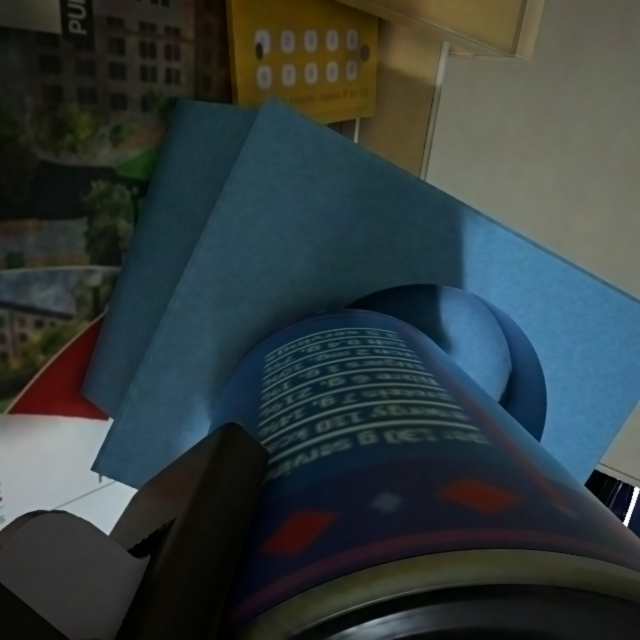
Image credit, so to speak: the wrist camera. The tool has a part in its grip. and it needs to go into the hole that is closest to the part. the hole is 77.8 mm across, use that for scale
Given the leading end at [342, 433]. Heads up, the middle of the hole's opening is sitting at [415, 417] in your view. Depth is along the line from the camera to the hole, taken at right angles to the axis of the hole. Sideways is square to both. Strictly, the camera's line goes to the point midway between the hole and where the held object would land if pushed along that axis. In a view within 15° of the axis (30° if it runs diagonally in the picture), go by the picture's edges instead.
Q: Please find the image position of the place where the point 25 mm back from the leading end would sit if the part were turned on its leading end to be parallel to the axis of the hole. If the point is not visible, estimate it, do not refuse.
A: [354, 476]
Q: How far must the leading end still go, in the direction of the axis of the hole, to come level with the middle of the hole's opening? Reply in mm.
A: 0.9 mm
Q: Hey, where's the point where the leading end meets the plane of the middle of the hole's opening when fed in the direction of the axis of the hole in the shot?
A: [342, 431]
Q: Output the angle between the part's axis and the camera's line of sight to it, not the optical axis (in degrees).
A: 24
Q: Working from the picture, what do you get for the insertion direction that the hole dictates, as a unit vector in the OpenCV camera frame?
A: [-0.07, -0.23, 0.97]
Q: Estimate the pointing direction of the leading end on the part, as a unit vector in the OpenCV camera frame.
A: [-0.07, -0.21, 0.97]
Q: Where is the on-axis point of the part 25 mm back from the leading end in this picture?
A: [353, 474]
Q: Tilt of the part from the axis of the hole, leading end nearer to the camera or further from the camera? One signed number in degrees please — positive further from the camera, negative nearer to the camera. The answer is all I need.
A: 1
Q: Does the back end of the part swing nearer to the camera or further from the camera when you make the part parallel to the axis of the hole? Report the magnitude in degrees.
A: 1° further
